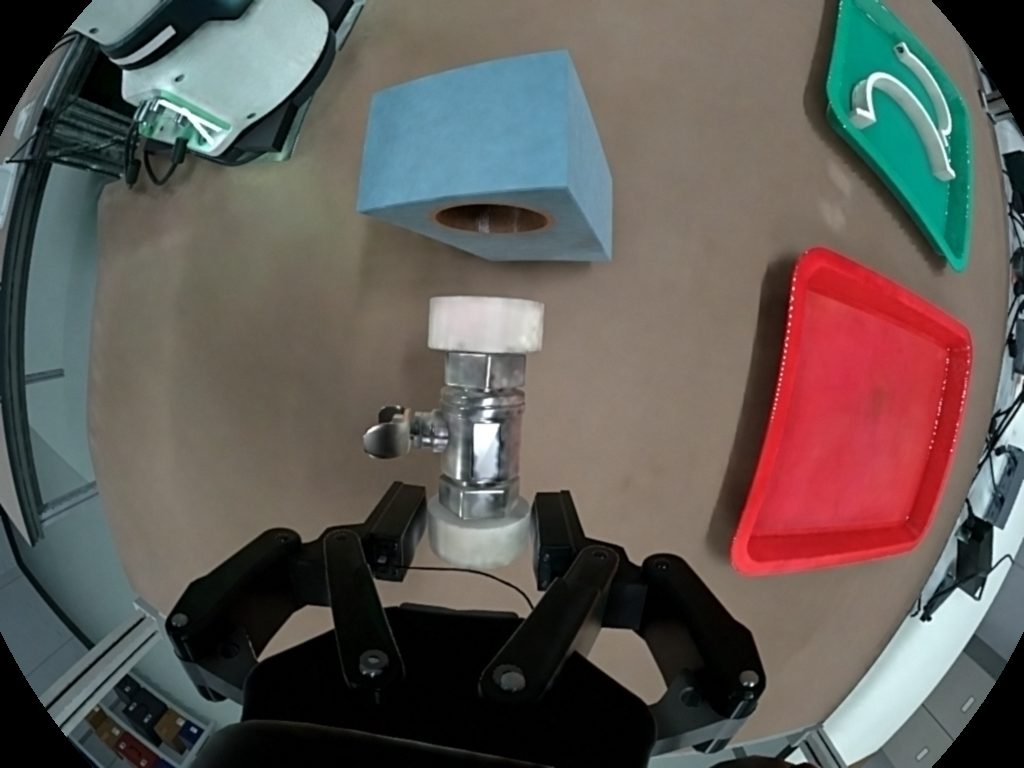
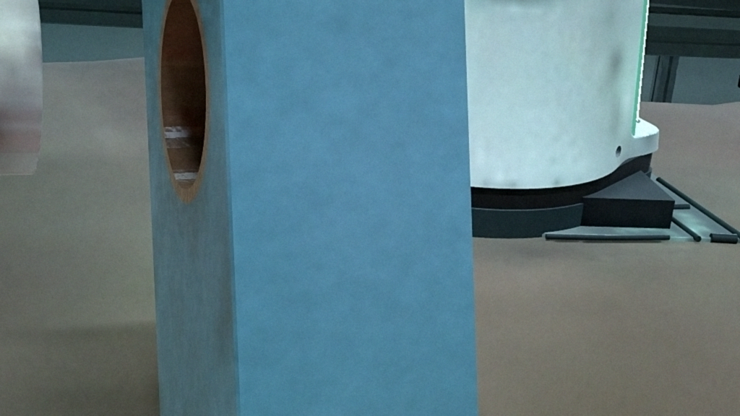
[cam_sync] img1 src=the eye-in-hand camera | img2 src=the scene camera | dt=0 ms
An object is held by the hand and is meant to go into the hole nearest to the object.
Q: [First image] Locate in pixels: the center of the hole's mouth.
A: (491, 220)
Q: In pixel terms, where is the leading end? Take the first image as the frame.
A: (487, 301)
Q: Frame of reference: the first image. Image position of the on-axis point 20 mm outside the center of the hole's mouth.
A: (489, 268)
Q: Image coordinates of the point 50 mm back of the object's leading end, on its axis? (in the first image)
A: (481, 428)
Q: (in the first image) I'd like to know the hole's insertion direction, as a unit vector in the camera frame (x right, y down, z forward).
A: [0.04, -0.99, -0.16]
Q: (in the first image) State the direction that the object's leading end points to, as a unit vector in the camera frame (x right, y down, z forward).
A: [0.05, -0.99, -0.14]
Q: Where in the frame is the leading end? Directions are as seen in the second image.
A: (31, 74)
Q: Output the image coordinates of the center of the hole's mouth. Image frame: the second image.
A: (181, 91)
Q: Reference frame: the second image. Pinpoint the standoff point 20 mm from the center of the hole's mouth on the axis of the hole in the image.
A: (93, 92)
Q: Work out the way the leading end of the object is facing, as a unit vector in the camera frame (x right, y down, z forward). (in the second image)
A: [0.93, -0.03, 0.37]
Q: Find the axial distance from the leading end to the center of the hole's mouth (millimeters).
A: 33 mm
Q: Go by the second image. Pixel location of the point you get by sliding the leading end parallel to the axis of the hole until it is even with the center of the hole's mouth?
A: (182, 73)
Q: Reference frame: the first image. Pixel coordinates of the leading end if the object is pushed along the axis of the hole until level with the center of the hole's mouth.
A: (491, 217)
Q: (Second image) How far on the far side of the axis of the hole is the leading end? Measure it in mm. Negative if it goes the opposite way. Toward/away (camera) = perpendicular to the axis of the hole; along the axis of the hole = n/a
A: -1
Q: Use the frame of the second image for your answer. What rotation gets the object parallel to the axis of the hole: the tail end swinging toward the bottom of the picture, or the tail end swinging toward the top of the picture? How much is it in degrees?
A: down, 1°
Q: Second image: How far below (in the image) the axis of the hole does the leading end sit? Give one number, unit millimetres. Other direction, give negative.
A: -4
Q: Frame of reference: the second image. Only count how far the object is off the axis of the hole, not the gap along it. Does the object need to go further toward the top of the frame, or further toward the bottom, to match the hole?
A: Further toward the bottom
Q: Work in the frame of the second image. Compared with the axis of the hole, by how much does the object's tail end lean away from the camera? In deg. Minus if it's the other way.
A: 0
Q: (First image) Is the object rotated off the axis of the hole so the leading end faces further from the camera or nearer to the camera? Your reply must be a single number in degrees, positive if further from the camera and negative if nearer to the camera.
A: +1
